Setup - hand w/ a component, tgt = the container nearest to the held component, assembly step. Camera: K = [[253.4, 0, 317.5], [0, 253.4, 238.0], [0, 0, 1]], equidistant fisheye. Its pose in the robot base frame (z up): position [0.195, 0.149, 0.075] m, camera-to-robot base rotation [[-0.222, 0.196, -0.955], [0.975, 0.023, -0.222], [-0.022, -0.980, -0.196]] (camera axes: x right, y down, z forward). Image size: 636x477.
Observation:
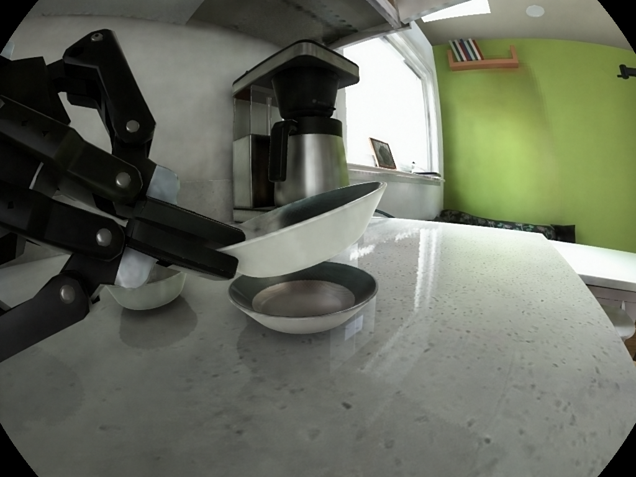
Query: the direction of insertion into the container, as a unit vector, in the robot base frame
[0.00, 0.00, -1.00]

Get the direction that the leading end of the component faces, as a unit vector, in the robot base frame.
[-0.11, 0.28, -0.95]

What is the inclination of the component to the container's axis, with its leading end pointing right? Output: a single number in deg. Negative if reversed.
+17

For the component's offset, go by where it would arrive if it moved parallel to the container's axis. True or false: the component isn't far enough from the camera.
True

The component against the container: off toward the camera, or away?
toward the camera

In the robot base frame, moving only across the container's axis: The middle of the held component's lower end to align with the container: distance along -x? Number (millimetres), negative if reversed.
+25.7

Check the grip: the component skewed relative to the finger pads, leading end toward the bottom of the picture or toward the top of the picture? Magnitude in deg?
down, 49°

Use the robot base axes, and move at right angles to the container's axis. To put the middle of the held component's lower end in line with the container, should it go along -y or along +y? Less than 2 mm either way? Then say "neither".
-y

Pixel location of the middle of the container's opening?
(302, 281)

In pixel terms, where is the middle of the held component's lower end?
(304, 251)

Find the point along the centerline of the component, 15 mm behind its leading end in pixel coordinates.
(293, 221)

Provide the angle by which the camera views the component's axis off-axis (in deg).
75°

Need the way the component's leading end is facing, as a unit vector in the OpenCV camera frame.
[0.32, 0.92, 0.23]

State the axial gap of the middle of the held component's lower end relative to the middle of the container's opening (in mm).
25.9 mm

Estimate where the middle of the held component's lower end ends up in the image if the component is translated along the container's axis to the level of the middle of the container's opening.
(306, 301)
